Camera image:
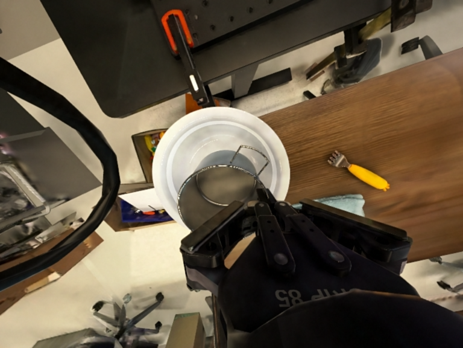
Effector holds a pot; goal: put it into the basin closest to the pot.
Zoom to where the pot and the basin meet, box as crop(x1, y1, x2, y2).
crop(100, 30, 360, 290)
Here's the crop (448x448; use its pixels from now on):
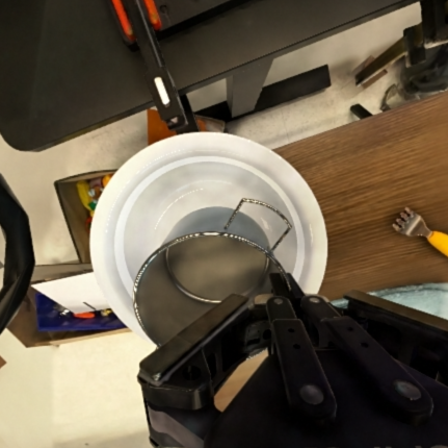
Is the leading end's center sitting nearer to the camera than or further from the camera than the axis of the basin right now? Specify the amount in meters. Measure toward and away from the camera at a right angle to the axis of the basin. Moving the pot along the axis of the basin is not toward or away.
0.0049 m nearer
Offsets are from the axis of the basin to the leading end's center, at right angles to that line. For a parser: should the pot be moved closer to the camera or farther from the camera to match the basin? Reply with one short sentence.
It should be moved farther from the camera.
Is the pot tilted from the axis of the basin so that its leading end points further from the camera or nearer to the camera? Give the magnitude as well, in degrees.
6.2 degrees nearer
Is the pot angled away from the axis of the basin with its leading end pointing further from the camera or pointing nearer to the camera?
Nearer
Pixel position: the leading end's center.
(217, 258)
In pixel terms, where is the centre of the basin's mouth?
(208, 258)
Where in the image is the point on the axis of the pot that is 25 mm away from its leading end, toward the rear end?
(215, 273)
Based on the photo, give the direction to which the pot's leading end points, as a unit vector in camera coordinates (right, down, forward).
[0.01, -0.40, 0.92]
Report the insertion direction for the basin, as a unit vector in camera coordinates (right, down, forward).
[0.00, -0.30, 0.95]
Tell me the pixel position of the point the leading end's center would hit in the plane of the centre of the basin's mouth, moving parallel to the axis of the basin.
(217, 254)
